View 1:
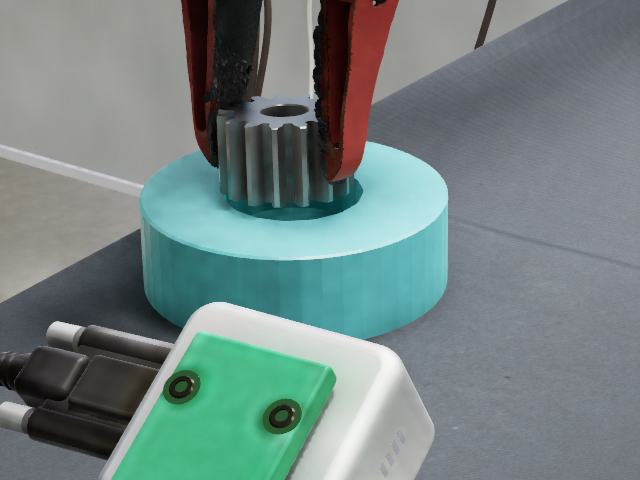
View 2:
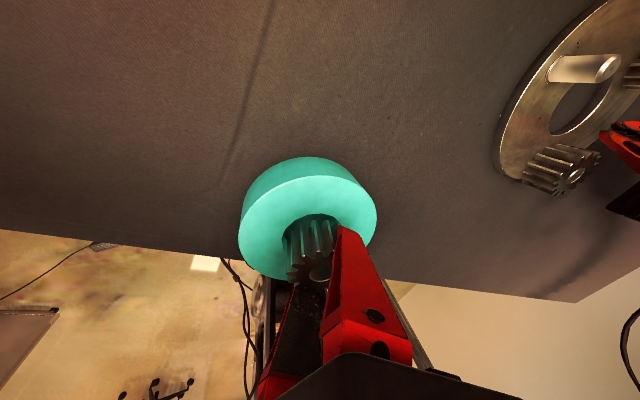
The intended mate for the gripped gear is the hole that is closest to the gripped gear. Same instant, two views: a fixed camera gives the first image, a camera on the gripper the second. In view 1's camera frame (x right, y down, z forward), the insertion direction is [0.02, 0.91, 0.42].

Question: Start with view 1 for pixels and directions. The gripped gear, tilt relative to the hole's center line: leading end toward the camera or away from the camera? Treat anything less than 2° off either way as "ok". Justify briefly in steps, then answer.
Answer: Leading end at [287, 188]
20 mm back along its center line: [284, 126]
If it were straight, that would be at [285, 129]
The difference has a component of 2.8 px away from the camera
At about 1.2 px/mm, that's 2.8 / 1.2 = 2.3 mm
Its tail end leans asin(2.3 / 20) = 7° that way, so its leading end points toward the camera
Final answer: toward
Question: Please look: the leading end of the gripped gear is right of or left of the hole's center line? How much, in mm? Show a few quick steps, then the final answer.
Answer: Leading end at [287, 188], hole at [293, 192]
Gap along the axis ≈ 2.4 mm
Pushed straight in, it lands at [287, 195]
Its miss has a component of 6.3 px left
Scale that way ≈ 3.16 px/mm
Offset = 6.3 / 3.16 = 2.0 mm
Final answer: left, 2.0 mm
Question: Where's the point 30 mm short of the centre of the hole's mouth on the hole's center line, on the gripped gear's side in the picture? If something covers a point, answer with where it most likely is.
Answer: [291, 103]
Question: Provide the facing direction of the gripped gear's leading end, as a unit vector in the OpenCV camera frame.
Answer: [0.03, 0.95, 0.31]
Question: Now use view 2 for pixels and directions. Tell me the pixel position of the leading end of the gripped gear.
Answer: [317, 241]
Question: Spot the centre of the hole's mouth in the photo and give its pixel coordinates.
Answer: [313, 238]
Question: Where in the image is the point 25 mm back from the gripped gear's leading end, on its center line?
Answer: [322, 273]
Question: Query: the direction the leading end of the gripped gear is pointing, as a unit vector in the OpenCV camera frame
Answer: [-0.13, -0.58, 0.81]
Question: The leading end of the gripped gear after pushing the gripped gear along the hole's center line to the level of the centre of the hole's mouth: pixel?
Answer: [316, 239]
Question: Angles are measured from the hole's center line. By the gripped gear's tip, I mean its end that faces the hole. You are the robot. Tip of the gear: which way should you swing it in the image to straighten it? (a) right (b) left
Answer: b
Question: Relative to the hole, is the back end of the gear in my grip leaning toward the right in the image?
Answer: No
